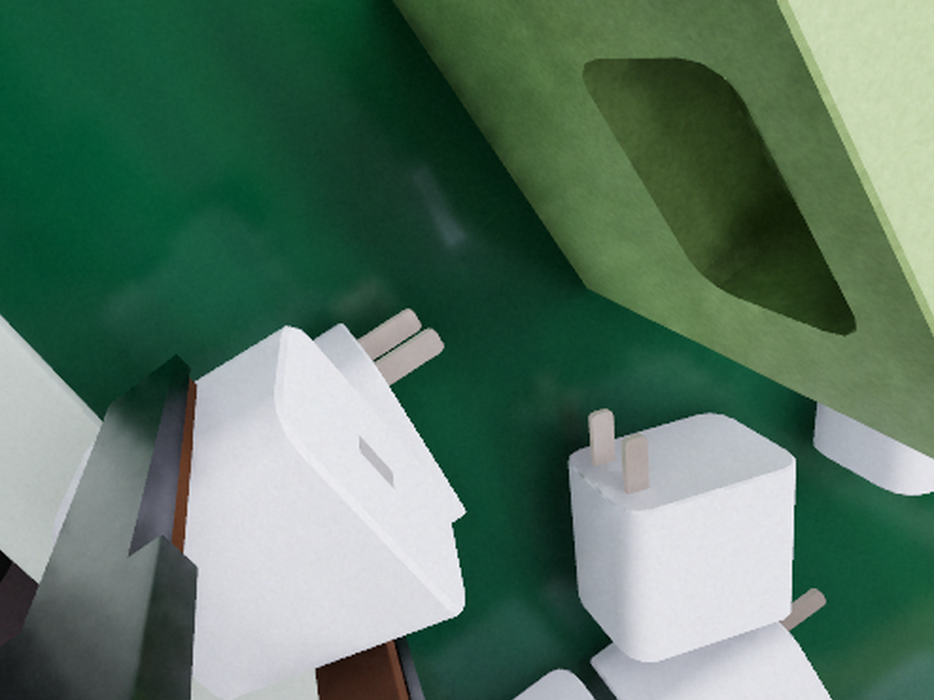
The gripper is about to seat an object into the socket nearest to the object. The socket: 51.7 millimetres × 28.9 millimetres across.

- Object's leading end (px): (376, 461)
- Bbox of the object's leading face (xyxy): [279, 323, 467, 608]
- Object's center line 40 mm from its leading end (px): (198, 549)
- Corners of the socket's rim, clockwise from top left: (568, 59), (721, 56), (871, 349), (703, 284)

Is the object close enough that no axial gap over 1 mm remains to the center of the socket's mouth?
No
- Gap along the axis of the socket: 65.8 mm
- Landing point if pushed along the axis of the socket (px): (687, 206)
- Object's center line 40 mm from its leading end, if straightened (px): (194, 612)

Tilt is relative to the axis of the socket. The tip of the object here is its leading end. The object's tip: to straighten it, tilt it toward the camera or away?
Away, by 16°.

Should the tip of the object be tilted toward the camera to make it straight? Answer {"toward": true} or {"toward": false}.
{"toward": false}

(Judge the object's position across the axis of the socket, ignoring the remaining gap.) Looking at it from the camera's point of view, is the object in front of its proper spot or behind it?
behind

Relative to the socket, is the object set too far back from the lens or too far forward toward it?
Too far back from the lens, 7.6 mm.

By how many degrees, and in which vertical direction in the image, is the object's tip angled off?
12° down

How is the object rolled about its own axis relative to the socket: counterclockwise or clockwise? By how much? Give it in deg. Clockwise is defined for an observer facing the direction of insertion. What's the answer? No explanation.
Counterclockwise, 1°

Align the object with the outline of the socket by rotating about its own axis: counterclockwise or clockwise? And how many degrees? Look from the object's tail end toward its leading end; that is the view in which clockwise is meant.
Clockwise, 1°
